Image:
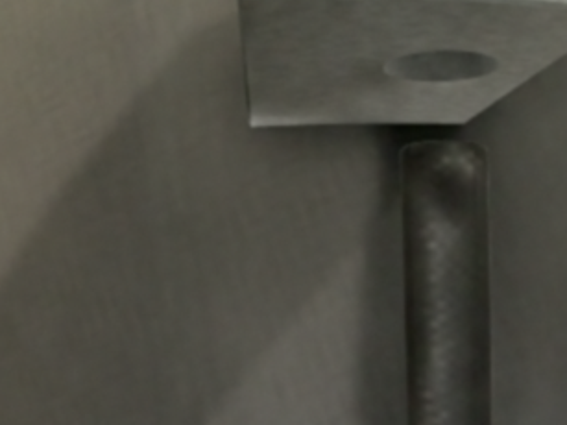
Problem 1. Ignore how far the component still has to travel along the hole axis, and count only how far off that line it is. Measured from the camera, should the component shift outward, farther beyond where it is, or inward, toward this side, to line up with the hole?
Outward
